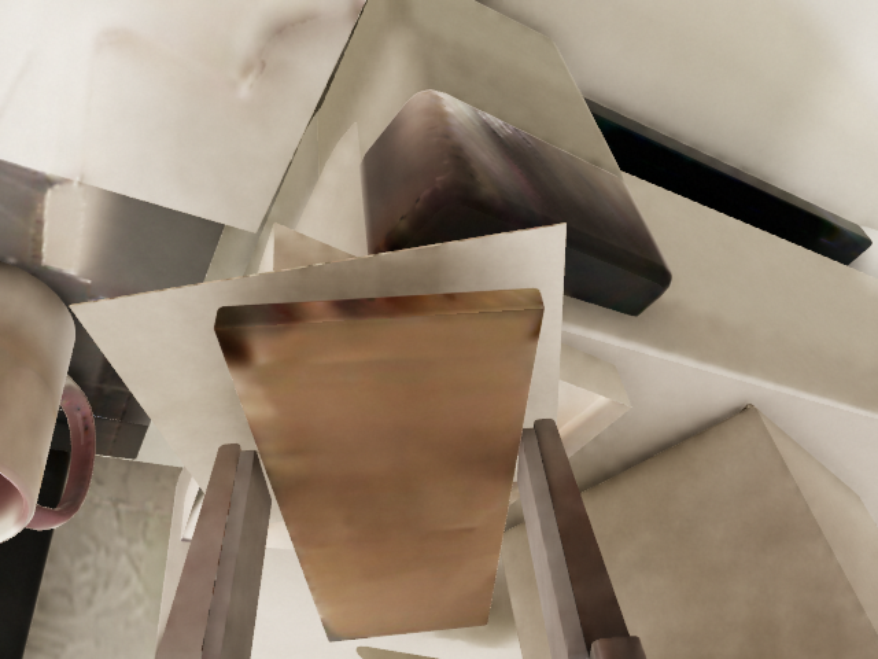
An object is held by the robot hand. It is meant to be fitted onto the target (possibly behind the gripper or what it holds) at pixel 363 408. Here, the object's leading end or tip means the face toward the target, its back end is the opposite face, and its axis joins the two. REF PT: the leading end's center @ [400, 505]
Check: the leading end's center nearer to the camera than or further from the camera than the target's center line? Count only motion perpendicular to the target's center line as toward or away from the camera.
further
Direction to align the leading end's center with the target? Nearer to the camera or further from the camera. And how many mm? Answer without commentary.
nearer, 7.3 mm
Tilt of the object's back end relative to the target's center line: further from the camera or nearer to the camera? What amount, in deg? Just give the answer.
nearer, 1°
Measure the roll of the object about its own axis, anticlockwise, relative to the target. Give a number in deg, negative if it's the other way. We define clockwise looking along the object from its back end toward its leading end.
-5
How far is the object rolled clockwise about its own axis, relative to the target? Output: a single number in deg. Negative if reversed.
+5
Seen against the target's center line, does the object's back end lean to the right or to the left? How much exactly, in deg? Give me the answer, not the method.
left, 3°
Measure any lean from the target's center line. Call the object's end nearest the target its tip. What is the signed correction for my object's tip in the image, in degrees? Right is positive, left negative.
-3°
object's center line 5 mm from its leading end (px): [401, 524]
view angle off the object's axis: 61°
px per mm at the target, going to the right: 4.0
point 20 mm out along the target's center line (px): [369, 478]
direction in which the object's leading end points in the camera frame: [-0.07, -0.73, 0.68]
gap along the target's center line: 24.0 mm
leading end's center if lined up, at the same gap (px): [370, 493]
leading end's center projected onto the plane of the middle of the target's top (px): [391, 422]
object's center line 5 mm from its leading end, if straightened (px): [402, 524]
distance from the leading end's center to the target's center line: 9.9 mm
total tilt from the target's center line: 4°
